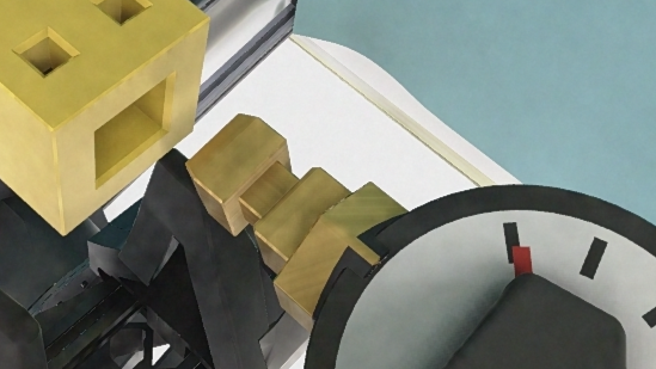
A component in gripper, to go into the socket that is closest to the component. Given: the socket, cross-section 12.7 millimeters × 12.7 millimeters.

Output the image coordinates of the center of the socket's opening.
[134, 131]
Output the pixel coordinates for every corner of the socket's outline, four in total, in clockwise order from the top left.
[97, 131], [172, 75], [166, 131], [98, 185]
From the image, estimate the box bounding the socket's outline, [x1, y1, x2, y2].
[97, 75, 172, 185]
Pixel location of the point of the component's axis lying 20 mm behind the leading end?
[325, 245]
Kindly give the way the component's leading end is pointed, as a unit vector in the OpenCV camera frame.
[-0.73, -0.60, 0.33]
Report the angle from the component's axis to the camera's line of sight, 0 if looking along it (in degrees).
65.2
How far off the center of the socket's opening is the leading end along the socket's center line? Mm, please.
9.1 mm
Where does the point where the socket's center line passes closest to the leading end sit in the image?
[184, 174]
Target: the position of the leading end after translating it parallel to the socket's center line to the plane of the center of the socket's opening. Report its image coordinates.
[169, 113]
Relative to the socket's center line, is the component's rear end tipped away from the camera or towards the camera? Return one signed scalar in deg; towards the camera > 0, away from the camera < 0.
7.4
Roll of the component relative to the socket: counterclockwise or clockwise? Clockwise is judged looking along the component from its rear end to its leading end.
Counterclockwise
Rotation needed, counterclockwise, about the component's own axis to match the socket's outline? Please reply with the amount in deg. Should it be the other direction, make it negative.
-15.1
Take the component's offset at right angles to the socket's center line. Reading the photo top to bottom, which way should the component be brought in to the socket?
Toward the bottom
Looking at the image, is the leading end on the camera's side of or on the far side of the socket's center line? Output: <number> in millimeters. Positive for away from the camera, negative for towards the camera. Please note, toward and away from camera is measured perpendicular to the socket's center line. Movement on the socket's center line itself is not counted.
5.1
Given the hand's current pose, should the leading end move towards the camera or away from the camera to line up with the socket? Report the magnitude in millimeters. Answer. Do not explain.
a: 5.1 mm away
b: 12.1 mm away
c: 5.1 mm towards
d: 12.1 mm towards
c
